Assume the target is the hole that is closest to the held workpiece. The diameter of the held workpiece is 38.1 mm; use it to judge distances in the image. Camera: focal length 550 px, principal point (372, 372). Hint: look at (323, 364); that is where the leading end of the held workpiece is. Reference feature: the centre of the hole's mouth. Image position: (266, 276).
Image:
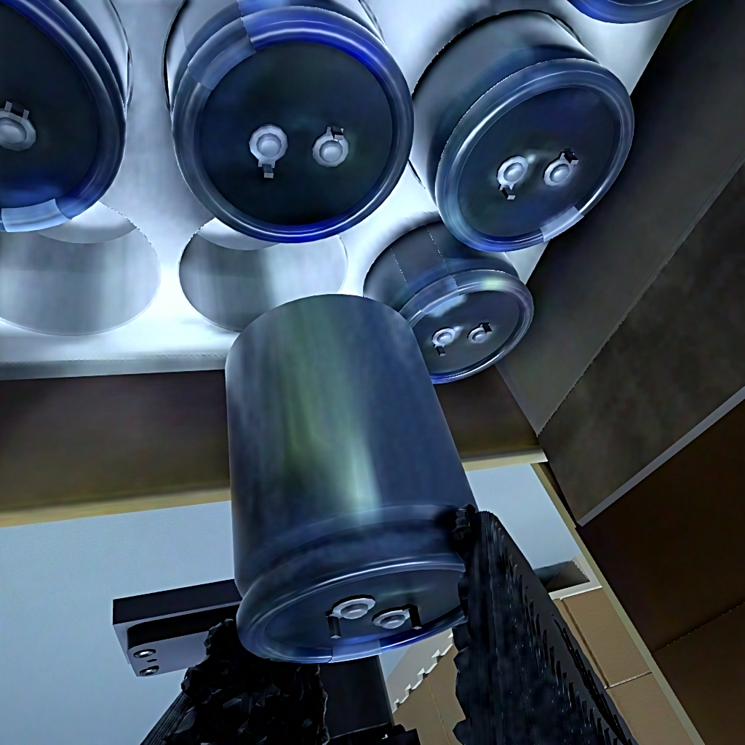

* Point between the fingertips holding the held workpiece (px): (379, 584)
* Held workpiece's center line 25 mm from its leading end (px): (344, 470)
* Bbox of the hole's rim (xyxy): [178, 205, 346, 331]
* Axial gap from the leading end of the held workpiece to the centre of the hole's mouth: 32.3 mm
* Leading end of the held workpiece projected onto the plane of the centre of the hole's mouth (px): (295, 258)

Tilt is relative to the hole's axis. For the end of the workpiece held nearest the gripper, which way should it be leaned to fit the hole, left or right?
right

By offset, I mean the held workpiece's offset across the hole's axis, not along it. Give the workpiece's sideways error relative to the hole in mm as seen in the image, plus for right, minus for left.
+7.8 mm

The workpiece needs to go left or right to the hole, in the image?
Left

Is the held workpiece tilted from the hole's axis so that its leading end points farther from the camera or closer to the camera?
Farther

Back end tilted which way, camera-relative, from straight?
Toward the camera.

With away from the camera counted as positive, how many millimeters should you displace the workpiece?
3.5 mm

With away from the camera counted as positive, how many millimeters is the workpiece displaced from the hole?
-3.5 mm
